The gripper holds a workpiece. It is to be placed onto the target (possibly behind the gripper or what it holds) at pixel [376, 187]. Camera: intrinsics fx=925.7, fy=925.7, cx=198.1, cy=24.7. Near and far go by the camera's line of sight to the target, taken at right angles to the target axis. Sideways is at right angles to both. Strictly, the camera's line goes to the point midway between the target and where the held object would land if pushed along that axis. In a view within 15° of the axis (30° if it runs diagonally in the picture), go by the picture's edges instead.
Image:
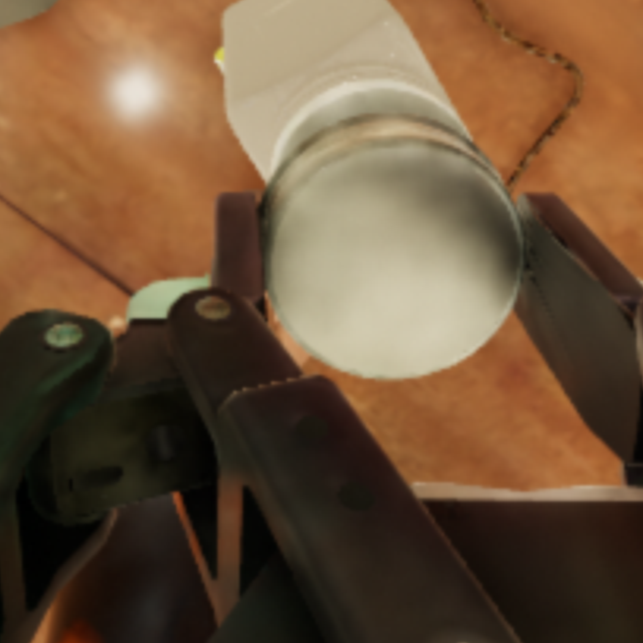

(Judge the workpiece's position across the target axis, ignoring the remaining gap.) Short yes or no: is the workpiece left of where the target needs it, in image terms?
Yes
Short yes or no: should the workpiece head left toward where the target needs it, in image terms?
No
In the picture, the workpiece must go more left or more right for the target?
More right
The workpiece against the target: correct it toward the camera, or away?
toward the camera
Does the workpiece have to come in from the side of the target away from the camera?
Yes
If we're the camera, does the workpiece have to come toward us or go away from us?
toward us
